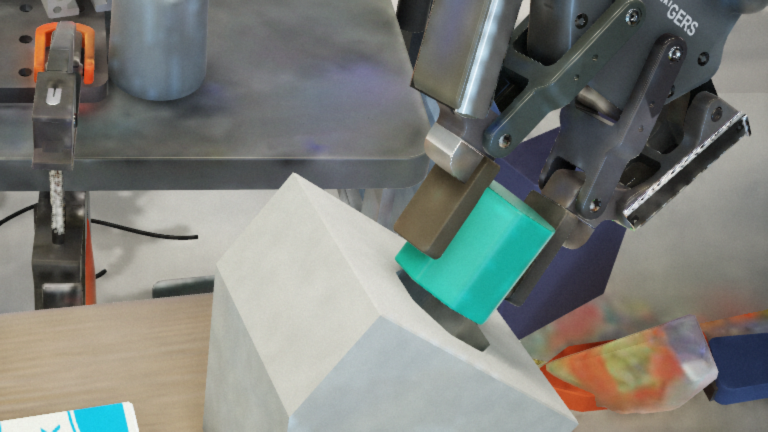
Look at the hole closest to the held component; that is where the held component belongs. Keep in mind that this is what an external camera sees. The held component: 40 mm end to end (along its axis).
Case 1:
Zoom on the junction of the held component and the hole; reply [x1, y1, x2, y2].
[310, 150, 540, 380]
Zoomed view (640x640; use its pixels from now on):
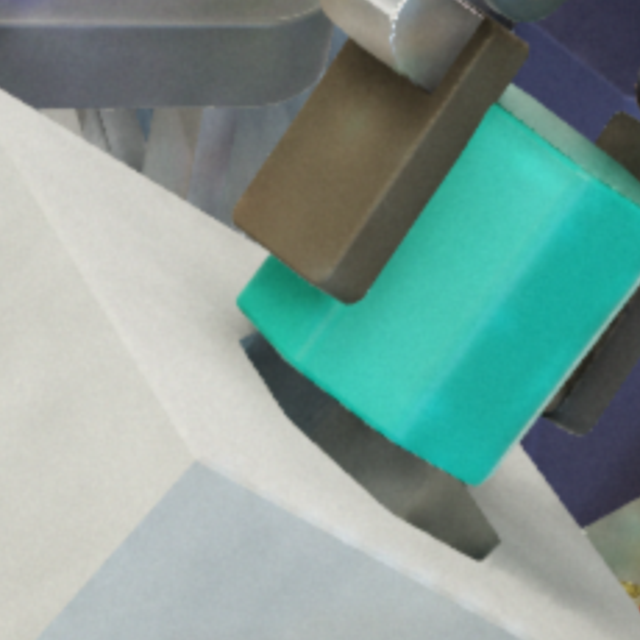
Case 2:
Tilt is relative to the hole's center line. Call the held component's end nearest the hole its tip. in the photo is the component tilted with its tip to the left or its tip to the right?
right
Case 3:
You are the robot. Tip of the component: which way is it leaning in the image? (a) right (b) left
a
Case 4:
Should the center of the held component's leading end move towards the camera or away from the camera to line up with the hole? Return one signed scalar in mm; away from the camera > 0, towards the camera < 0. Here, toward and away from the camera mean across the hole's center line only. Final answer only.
-1
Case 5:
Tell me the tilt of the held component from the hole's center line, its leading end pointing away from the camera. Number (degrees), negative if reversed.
-4.2
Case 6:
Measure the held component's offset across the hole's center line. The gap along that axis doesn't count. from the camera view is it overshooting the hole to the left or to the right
to the left
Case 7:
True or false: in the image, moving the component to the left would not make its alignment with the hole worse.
False
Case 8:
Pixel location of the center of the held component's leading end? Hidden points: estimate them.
(362, 391)
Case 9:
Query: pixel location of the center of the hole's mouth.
(371, 442)
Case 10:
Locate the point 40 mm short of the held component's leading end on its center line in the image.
(558, 130)
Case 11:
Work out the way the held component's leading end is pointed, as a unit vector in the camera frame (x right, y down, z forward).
[-0.59, 0.80, 0.13]
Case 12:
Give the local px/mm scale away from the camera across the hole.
1.9
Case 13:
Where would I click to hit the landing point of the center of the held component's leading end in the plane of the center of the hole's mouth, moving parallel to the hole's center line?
(342, 413)
